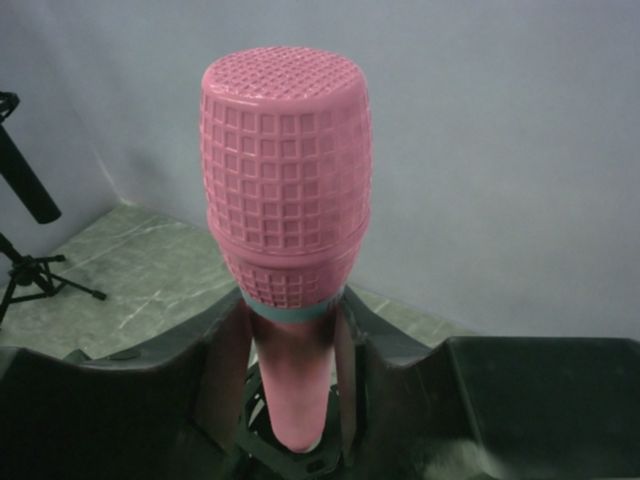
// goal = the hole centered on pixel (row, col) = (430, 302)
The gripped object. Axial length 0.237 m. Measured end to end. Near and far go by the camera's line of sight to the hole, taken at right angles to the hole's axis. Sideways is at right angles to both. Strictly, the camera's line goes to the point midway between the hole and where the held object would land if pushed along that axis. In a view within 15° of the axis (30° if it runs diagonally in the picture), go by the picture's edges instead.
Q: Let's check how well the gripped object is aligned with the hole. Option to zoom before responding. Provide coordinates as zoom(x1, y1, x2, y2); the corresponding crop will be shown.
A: zoom(240, 360, 360, 480)
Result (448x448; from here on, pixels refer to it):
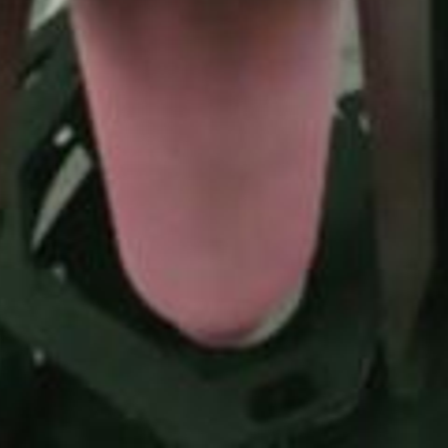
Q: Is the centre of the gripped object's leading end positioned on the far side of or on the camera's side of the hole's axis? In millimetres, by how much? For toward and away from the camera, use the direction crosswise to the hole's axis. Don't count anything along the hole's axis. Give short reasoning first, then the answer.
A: Bottom at (221, 298), hole at (234, 264)
Gap along the axis ≈ 23.5 mm
Pushed straight in, it lands at (239, 337)
Its miss has a component of 66.4 px towards the camera
Scale that way ≈ 5.38 px/mm
Offset = 66.4 / 5.38 = 12.3 mm
Answer: Camera's side, 12.3 mm
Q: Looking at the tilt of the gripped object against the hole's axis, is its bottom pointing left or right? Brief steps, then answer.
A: Bottom at (221, 298)
50 mm back along its center line: (217, 189)
If it were straight, that would be at (172, 194)
The difference has a component of 42.8 px right
At about 6.77 px/mm, that's 42.8 / 6.77 = 6.3 mm
Its top leans asin(6.3 / 50) = 7° that way, so its bottom points left
Answer: Left
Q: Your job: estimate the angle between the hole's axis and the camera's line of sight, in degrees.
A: 19 degrees
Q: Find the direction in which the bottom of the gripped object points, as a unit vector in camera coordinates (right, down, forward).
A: [-0.03, 0.72, 0.69]
